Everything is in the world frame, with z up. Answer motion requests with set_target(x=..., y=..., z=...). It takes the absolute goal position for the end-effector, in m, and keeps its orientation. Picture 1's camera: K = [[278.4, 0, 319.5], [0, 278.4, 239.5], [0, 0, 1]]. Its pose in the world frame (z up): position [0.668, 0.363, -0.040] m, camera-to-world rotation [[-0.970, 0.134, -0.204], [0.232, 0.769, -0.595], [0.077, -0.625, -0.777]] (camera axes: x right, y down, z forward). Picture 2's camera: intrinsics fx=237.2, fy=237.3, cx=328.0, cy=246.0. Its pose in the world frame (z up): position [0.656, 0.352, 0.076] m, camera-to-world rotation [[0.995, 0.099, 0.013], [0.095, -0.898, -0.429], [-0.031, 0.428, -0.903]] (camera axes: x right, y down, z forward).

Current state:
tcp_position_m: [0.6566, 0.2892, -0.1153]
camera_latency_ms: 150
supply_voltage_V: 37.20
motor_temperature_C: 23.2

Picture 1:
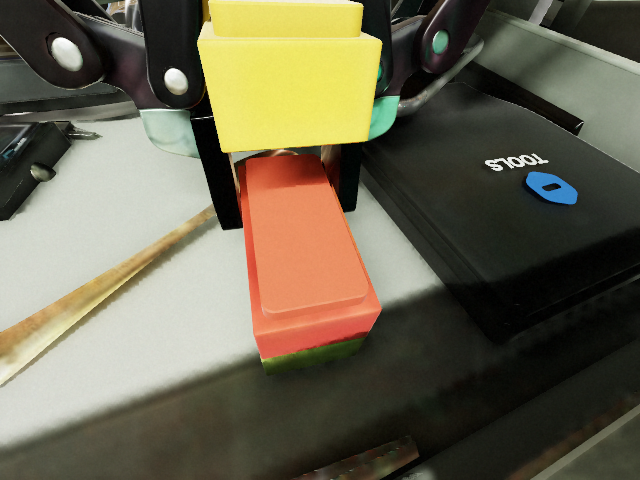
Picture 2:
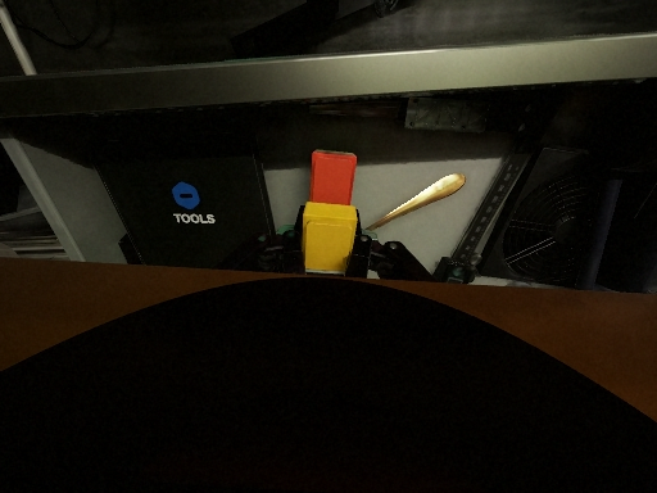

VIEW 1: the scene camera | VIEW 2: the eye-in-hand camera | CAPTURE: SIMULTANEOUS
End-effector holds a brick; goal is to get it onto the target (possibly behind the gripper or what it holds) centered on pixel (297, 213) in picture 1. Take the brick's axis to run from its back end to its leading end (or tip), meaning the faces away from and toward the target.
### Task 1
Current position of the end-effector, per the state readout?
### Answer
[0.6566, 0.2892, -0.1153]

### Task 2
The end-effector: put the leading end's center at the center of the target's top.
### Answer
set_target(x=0.6557, y=0.3165, z=-0.1354)

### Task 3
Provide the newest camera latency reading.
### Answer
150 ms
